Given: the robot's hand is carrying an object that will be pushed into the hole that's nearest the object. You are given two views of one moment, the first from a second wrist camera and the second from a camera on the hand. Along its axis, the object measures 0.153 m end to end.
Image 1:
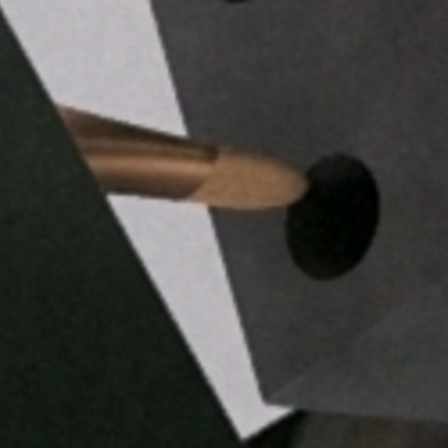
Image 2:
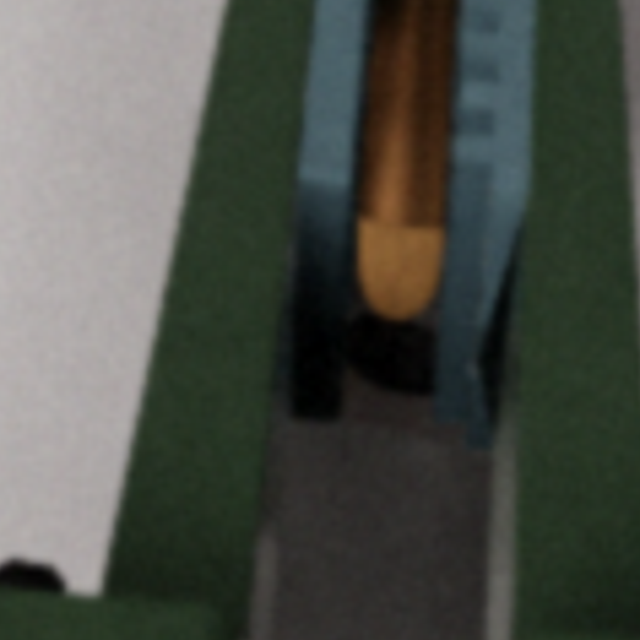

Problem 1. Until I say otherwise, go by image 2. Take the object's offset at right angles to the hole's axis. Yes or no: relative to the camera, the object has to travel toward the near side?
Yes
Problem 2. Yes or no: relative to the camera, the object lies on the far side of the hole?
Yes
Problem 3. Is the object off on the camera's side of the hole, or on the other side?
the other side
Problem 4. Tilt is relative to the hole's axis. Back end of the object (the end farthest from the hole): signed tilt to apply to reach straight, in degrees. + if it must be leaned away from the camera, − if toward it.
-7°
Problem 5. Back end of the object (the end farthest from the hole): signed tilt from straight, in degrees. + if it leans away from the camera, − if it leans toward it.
7°
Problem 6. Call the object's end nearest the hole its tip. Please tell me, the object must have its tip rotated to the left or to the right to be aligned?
To the left.
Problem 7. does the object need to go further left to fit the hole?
no
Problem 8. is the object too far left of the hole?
yes
